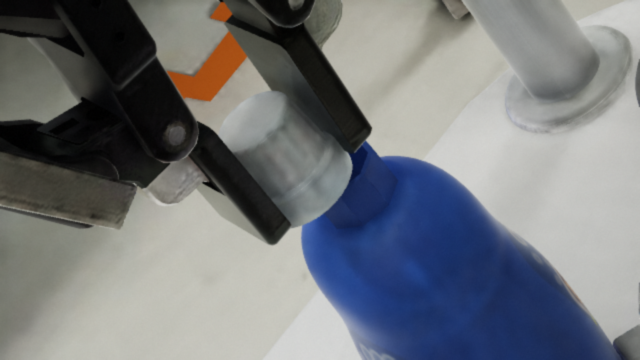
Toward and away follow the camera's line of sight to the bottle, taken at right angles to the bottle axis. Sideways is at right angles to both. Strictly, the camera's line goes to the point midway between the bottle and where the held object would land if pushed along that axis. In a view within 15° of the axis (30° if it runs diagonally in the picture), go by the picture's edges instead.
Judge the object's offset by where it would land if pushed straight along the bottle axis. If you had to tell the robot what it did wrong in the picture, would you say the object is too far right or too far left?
I'd say it's too far left.
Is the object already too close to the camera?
Yes
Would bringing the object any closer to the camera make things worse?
Yes
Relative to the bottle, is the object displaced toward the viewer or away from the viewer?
Toward the viewer
